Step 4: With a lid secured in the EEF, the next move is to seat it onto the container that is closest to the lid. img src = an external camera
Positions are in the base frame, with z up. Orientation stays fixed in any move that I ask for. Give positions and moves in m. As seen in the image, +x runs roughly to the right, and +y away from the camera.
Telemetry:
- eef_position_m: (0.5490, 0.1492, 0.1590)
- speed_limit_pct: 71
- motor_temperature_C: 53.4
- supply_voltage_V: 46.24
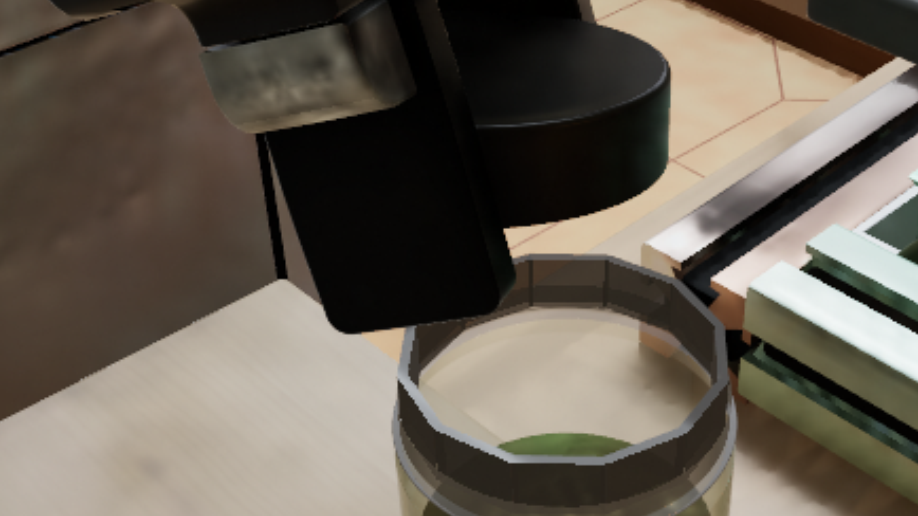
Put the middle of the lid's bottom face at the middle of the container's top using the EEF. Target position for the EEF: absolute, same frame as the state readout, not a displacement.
(0.5602, 0.1375, 0.1355)
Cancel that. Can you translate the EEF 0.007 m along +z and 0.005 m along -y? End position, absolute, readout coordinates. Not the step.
(0.5490, 0.1442, 0.1660)
